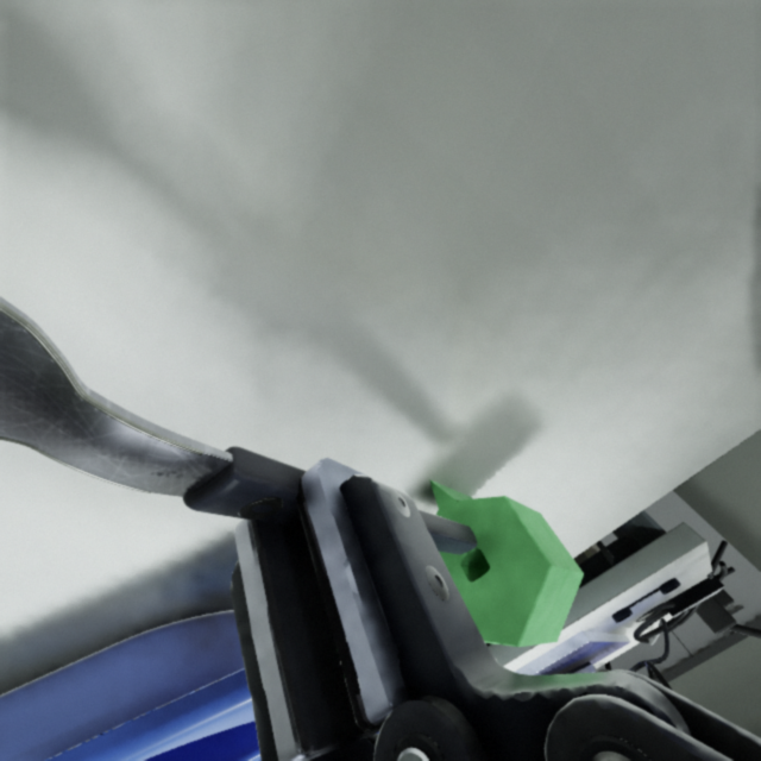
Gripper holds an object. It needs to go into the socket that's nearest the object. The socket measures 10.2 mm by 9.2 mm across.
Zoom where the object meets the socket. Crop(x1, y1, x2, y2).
crop(410, 480, 530, 600)
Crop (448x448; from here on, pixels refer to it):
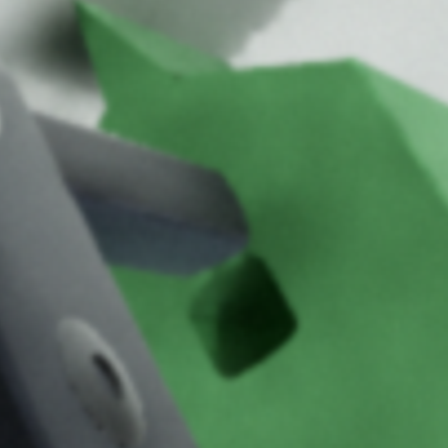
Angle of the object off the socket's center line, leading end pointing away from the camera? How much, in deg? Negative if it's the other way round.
7
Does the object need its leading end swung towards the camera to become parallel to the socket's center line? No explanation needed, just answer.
yes
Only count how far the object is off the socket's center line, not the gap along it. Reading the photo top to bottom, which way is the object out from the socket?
Toward the top
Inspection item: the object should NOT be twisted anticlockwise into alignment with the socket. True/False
False
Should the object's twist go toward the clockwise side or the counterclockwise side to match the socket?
counterclockwise
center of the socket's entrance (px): (240, 315)
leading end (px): (207, 225)
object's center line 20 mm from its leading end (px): (126, 203)
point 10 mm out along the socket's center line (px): (191, 306)
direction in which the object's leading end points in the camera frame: [0.52, 0.40, 0.75]
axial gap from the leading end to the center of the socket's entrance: 7 mm
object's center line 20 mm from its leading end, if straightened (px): (101, 197)
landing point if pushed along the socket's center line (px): (241, 235)
